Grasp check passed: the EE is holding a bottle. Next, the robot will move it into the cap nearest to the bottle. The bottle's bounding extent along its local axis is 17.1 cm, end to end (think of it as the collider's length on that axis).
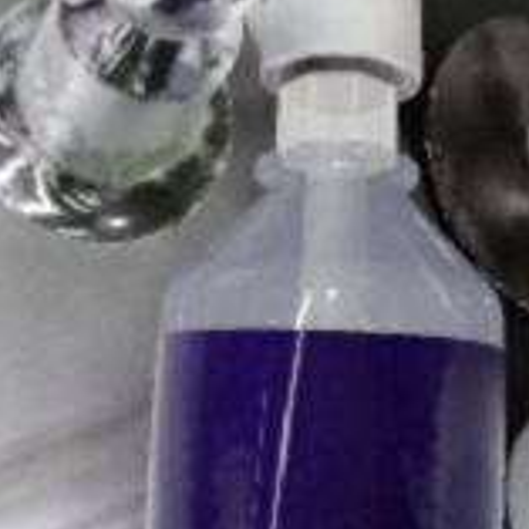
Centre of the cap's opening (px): (340, 83)
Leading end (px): (339, 96)
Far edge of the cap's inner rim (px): (339, 108)
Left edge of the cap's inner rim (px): (273, 80)
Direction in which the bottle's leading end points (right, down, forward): [0.04, -0.92, 0.39]
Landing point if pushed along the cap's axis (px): (339, 89)
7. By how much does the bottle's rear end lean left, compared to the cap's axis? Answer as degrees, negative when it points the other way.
-1
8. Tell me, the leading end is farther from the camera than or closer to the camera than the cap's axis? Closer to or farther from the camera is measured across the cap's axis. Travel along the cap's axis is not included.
Farther
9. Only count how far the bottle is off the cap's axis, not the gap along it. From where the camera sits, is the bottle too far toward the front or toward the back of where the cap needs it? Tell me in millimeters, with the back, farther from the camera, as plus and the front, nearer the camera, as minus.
+2.3 mm
